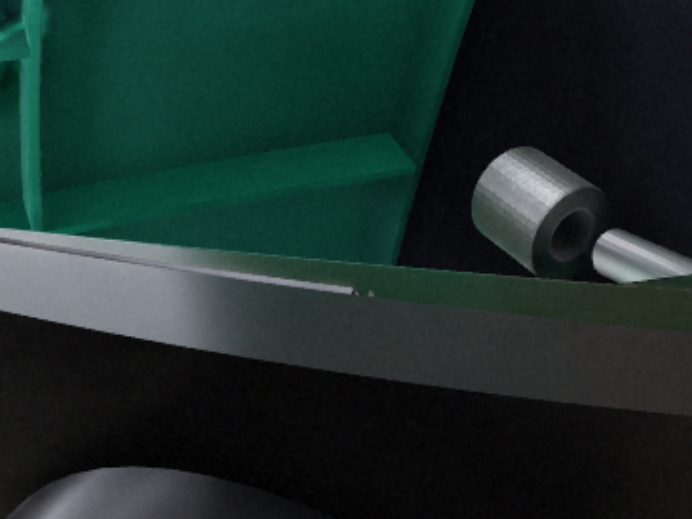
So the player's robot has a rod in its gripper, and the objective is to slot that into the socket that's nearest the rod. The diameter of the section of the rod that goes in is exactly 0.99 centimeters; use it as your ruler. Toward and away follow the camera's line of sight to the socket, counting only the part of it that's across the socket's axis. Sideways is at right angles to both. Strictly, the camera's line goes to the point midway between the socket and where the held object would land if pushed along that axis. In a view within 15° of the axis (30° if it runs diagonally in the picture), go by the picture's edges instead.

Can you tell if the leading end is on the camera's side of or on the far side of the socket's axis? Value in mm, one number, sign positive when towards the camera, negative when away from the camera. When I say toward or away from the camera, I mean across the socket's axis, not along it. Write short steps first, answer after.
Leading end at [609, 250], socket at [572, 235]
Gap along the axis ≈ 6.8 mm
Pushed straight in, it lands at [587, 235]
Its miss has a component of 11.9 px away from the camera
Scale that way ≈ 2.95 px/mm
Offset = 11.9 / 2.95 = 4.0 mm
=> -4.0
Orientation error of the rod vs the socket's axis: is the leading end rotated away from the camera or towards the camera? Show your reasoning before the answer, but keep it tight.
If it were straight, the rod would be seen about 55° from end-on
It's seen about 43° from end-on
Its rear end leans 55 - 43 = 12° towards the camera, so its leading end points away from the camera
=> away
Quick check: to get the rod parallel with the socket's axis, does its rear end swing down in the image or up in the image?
down
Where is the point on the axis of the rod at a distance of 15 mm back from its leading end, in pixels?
[657, 273]
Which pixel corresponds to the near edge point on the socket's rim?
[557, 225]
